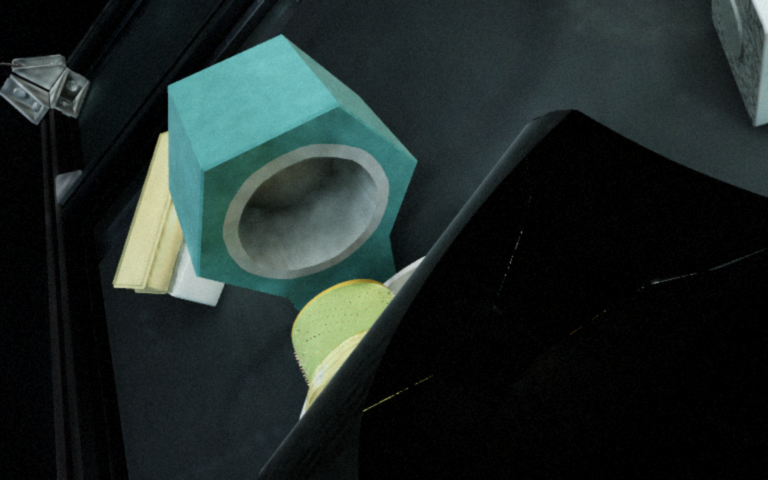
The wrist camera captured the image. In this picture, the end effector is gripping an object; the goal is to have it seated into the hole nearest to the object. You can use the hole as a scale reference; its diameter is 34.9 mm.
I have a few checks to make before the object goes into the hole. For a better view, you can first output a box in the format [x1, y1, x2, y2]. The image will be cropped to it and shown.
[130, 130, 480, 480]
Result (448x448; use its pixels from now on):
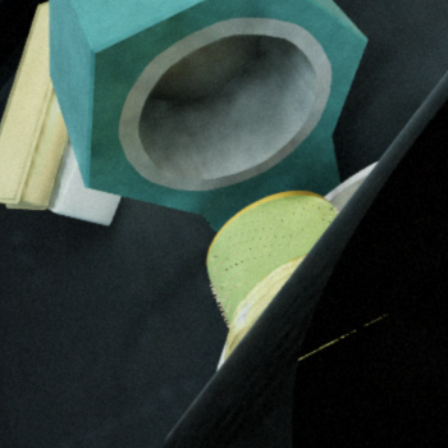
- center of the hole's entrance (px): x=233, y=112
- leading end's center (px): x=272, y=241
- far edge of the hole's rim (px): x=260, y=163
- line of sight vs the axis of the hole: 47°
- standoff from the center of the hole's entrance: 22 mm
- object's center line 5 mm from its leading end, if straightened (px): x=284, y=263
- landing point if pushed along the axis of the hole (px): x=228, y=158
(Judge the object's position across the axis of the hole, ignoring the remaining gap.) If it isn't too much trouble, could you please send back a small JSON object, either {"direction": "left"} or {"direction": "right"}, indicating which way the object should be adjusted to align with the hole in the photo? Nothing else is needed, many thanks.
{"direction": "right"}
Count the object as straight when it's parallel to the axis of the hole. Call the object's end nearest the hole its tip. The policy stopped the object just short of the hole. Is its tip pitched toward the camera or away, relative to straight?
Its tip is pitched away from the camera.
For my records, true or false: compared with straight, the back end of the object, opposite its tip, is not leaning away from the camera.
True
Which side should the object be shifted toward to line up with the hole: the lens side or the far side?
the lens side
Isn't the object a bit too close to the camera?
No
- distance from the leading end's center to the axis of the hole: 12 mm
